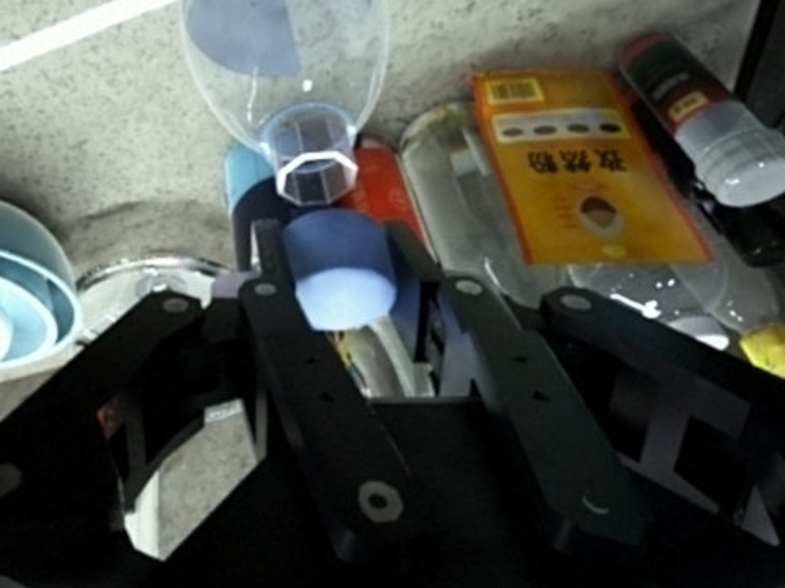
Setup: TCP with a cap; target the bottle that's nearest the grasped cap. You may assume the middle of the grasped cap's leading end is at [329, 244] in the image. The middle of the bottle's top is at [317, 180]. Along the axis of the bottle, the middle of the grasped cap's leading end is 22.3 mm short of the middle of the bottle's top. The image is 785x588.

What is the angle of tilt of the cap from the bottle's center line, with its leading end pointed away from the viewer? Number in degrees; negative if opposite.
4
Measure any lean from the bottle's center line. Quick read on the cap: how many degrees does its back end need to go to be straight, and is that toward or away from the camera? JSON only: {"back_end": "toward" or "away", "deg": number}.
{"back_end": "away", "deg": 4}
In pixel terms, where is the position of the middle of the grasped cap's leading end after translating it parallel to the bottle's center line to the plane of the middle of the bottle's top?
[316, 184]
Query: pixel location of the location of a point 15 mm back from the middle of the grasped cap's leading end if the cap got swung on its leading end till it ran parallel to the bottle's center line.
[340, 291]
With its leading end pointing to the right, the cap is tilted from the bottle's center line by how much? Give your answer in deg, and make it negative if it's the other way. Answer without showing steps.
2
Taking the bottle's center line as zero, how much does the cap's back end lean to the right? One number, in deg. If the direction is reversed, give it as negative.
-2
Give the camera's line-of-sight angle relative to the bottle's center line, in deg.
50 deg
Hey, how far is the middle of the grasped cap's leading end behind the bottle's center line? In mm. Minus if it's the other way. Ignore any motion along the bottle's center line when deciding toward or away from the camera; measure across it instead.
1.6
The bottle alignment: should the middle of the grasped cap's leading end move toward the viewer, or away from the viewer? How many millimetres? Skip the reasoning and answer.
toward, 1.6 mm
